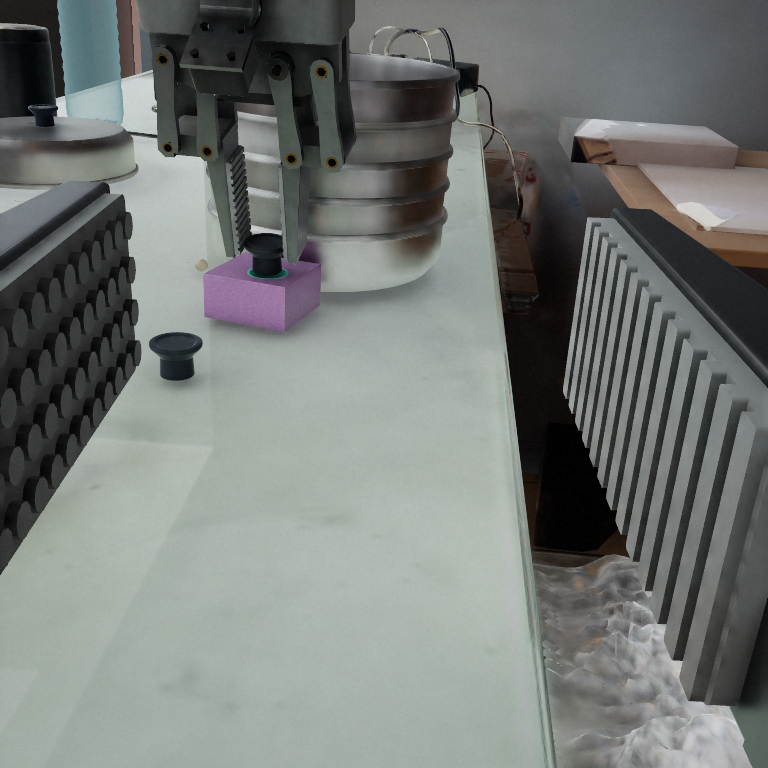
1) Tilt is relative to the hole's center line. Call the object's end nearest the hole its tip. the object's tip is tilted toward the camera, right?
no
